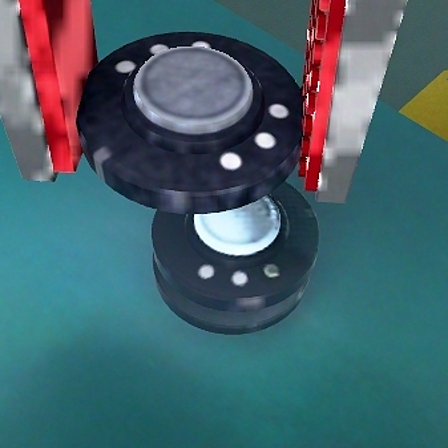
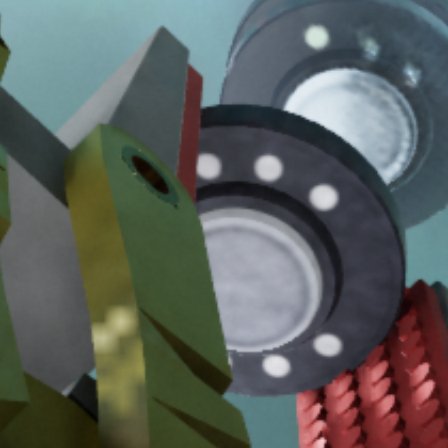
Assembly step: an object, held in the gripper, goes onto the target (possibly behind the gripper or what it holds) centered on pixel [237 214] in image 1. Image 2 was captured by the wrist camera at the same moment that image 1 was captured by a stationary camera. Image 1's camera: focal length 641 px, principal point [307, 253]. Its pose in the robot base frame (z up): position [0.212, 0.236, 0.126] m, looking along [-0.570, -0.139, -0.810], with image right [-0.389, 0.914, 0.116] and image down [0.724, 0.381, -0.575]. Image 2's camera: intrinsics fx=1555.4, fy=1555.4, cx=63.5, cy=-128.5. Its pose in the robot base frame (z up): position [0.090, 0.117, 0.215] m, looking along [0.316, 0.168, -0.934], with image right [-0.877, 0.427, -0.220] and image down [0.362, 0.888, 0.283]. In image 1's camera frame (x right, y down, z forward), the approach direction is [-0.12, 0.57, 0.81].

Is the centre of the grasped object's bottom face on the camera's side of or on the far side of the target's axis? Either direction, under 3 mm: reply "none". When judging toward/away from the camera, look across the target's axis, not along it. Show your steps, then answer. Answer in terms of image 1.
Image 1: leading end at [195, 128], target at [237, 214]
Image 2: leading end at [250, 240], target at [348, 136]
Let g be the gap along the axis, d the offset away from image 1's camera, and s the offset to the right in image 1
s ≈ -7.9 mm
In image 1 it looks 13.8 mm out along the axis: 0.62 g + 0.78 d + 0.04 s = 13.8
In image 2 it looks 13.7 mm out along the axis: 0.44 g - 0.74 d + 0.5 s = 13.7
Solving: g = 30.2 mm, d = -5.9 mm
Answer: Camera's side
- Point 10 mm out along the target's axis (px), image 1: [239, 183]
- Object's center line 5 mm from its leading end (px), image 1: [194, 105]
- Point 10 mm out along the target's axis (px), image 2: [344, 170]
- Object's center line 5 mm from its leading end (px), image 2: [245, 263]
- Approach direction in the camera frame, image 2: [0.22, -0.28, 0.93]
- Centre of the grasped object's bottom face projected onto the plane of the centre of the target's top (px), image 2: [274, 129]
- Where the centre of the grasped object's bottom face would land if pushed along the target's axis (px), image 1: [198, 237]

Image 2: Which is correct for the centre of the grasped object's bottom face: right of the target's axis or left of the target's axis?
Left

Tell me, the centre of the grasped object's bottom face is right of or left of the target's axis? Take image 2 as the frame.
Left

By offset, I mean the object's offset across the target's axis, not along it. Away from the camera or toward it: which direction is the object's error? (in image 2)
Away from the camera.

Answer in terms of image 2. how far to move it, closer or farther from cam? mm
closer, 1.0 mm
